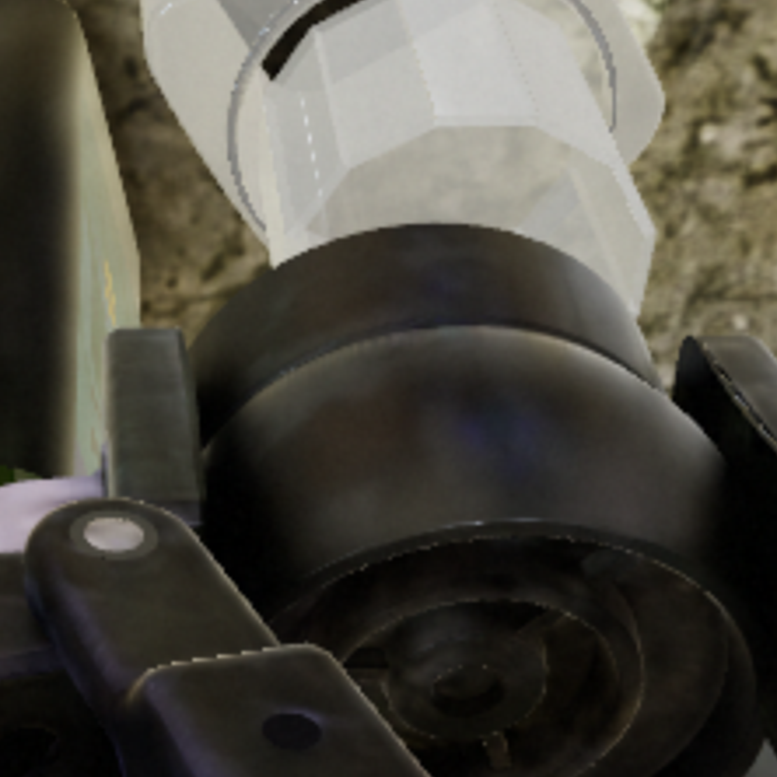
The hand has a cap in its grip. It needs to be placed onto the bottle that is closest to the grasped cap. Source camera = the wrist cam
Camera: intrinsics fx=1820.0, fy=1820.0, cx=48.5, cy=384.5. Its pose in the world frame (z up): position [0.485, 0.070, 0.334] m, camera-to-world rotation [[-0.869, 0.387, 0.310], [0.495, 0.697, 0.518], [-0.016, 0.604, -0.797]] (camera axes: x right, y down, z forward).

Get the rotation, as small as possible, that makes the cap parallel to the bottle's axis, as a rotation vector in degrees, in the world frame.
[2, 0, 0]

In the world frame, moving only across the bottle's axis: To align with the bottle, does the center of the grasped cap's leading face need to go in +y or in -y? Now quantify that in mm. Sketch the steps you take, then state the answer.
Move right ≈ 9.6 mm, along [-0.98, 0.19, 0.00]
Move away from the camera ≈ 5.3 mm, along [0.19, 0.98, 0.00]
y: 9.6 × 0.19 + 5.3 × 0.98 = 7.0 mm
Answer: 7.0 mm +y

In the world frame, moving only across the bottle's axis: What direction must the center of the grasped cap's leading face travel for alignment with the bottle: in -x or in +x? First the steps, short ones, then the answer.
Move right ≈ 9.6 mm, along [-0.98, 0.19, 0.00]
Move away from the camera ≈ 5.3 mm, along [0.19, 0.98, 0.00]
x: 9.6 × -0.98 + 5.3 × 0.19 = -8.4 mm
Answer: -x

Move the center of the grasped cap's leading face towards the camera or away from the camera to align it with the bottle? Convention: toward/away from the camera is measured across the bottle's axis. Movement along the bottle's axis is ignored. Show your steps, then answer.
Leading end at [404, 421], bottle at [464, 276]
Gap along the axis ≈ 28.6 mm
Pushed straight on, it lands at [368, 260]
Its miss has a component of 39.4 px towards the camera
Scale that way ≈ 7.44 px/mm
Offset = 39.4 / 7.44 = 5.3 mm
Answer: Away

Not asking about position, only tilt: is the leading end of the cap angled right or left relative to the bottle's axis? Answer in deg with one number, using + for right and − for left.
0
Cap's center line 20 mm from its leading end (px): [439, 567]
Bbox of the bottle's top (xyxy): [280, 112, 653, 419]
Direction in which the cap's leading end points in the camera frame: [0.00, -0.63, 0.78]
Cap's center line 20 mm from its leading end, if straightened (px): [436, 561]
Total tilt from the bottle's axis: 2°
